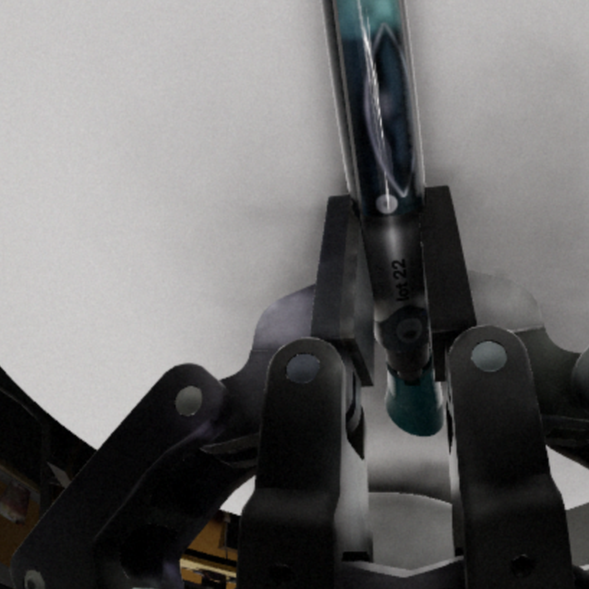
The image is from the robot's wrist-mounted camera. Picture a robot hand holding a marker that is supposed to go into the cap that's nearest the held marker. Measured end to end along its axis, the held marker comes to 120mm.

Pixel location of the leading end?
[414, 383]
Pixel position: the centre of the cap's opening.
[411, 360]
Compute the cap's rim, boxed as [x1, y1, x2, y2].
[390, 344, 431, 377]
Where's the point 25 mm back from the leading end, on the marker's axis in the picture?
[407, 327]
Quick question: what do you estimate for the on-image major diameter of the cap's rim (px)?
42
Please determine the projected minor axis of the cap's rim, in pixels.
32
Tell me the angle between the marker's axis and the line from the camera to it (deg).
37
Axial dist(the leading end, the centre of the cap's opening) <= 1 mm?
Yes
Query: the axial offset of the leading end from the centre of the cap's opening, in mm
0.8
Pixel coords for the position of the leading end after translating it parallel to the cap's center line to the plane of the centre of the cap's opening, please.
[414, 384]
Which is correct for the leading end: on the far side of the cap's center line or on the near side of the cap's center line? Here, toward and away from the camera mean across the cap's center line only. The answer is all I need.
Near side
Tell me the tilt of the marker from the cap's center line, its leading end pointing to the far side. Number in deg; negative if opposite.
-3
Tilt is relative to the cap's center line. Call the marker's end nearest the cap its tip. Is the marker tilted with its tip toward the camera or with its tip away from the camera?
It's tilted 3° with its tip toward the camera.
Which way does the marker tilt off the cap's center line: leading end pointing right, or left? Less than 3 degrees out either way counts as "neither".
neither
